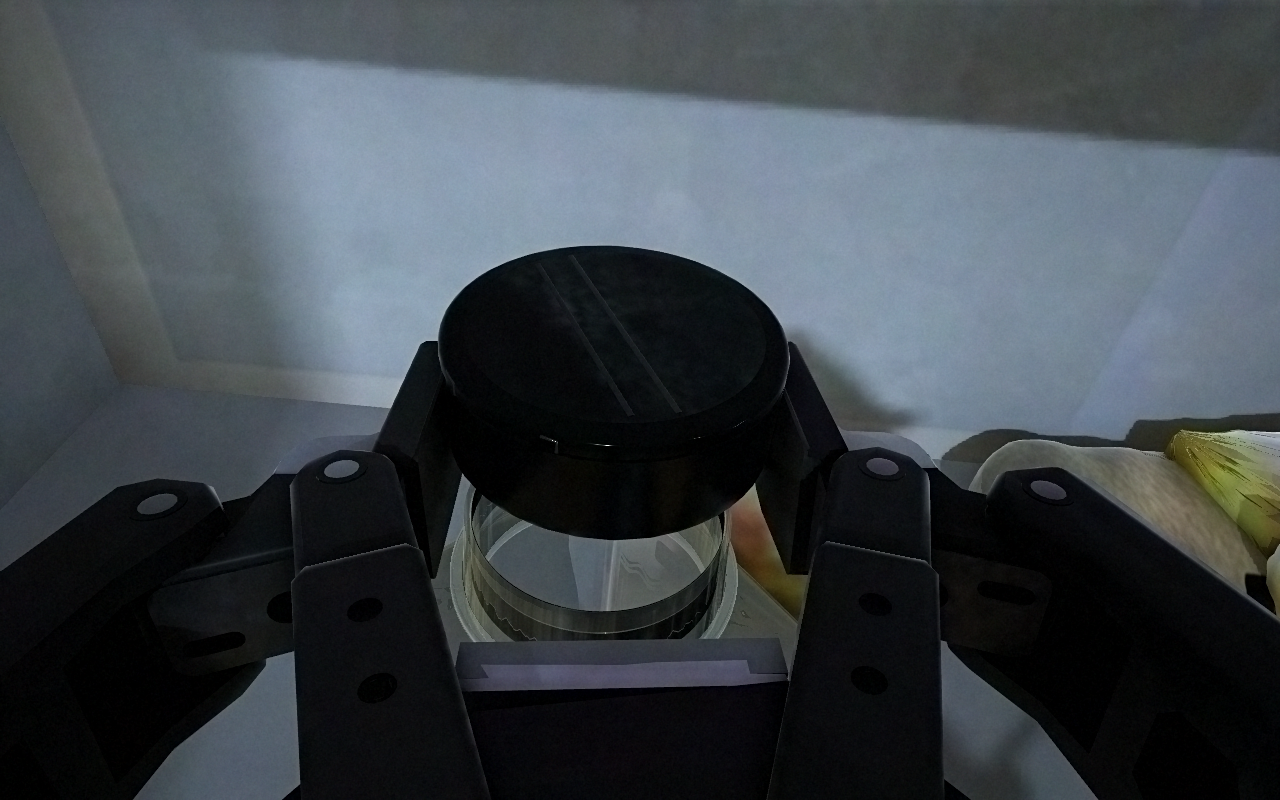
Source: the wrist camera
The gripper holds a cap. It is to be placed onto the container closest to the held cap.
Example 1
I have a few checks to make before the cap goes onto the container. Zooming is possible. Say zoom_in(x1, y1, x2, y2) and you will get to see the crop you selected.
zoom_in(420, 240, 870, 690)
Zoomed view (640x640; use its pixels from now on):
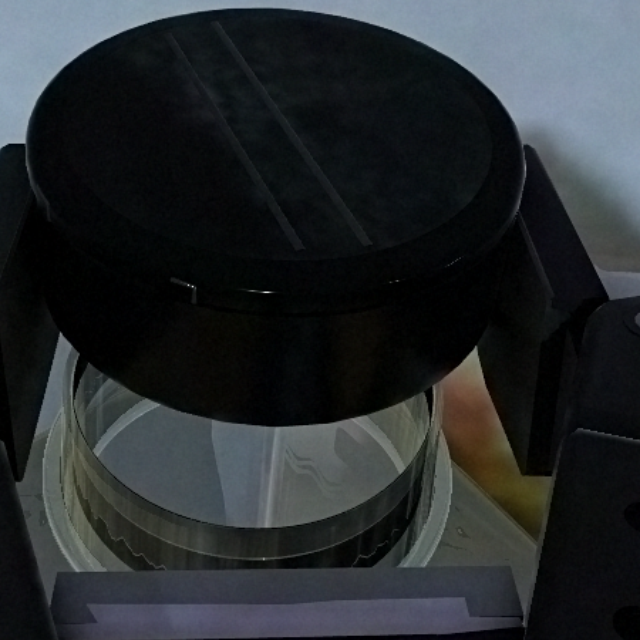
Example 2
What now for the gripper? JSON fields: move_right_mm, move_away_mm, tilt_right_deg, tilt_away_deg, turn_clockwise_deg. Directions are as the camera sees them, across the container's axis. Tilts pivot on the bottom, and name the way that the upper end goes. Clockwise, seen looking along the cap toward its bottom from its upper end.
{"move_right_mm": -0.9, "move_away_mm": -4.2, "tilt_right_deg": 0, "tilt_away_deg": 0, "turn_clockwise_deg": 0}
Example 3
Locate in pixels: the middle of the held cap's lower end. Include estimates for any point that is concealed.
(271, 255)
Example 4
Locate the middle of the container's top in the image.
(255, 376)
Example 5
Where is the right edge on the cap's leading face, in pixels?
(494, 269)
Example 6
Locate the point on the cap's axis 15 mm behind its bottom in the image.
(277, 154)
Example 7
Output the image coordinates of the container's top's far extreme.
(264, 252)
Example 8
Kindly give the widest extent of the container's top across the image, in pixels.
385 px
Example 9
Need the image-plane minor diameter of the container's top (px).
285 px
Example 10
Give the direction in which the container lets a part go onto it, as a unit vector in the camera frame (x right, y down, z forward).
[-0.08, 0.77, 0.63]
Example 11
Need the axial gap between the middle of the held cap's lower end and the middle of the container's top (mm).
17.1 mm
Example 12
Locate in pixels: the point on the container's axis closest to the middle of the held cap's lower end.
(262, 277)
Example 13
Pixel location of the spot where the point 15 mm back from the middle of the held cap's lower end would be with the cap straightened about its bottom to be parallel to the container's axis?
(278, 154)
